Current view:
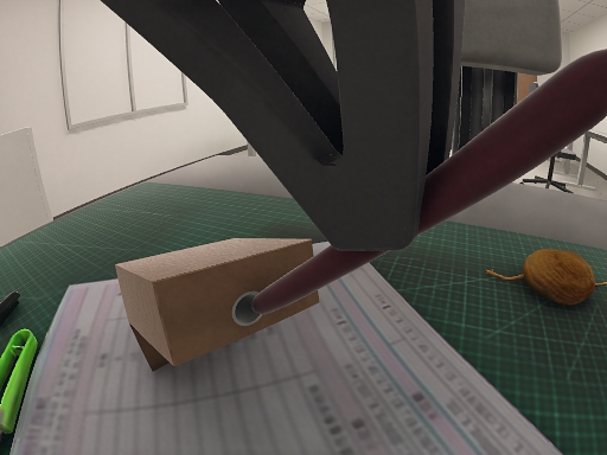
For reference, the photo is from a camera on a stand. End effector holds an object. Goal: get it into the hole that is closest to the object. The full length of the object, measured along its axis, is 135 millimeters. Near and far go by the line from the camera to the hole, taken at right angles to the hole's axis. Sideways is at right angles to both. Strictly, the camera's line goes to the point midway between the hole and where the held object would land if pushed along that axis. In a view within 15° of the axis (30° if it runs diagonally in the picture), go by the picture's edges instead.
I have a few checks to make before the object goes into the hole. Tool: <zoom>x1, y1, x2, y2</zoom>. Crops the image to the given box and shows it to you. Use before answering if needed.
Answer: <zoom>200, 230, 350, 380</zoom>
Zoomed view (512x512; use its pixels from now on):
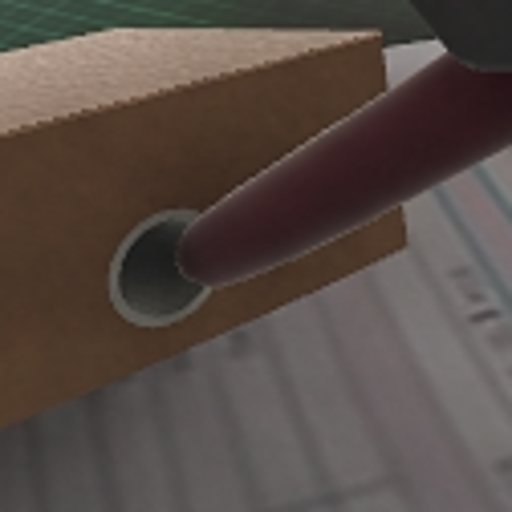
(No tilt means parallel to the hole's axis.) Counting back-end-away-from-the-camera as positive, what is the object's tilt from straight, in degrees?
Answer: -19.2 degrees
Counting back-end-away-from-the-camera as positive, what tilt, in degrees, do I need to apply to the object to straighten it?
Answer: 19.2 degrees
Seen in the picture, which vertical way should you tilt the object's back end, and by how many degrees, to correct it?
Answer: Down, 18.8°
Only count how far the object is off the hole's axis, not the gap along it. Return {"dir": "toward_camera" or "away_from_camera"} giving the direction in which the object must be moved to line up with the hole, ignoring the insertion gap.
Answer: {"dir": "toward_camera"}
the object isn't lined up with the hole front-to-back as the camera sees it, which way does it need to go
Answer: forward, toward the camera
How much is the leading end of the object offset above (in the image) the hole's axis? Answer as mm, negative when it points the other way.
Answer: 1.8
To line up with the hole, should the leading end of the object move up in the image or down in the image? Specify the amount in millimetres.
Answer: 1.8 mm down
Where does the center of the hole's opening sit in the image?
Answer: (168, 268)
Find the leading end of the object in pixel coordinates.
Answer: (204, 257)
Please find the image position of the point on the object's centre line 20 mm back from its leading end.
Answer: (312, 195)
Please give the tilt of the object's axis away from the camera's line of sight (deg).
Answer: 27.3
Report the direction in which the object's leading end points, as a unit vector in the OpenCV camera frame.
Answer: [-0.51, 0.43, 0.74]
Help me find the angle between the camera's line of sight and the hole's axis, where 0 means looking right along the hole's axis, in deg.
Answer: 37.1
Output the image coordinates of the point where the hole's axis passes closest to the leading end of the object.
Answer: (183, 272)
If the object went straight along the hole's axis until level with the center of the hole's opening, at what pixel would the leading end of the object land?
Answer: (189, 253)
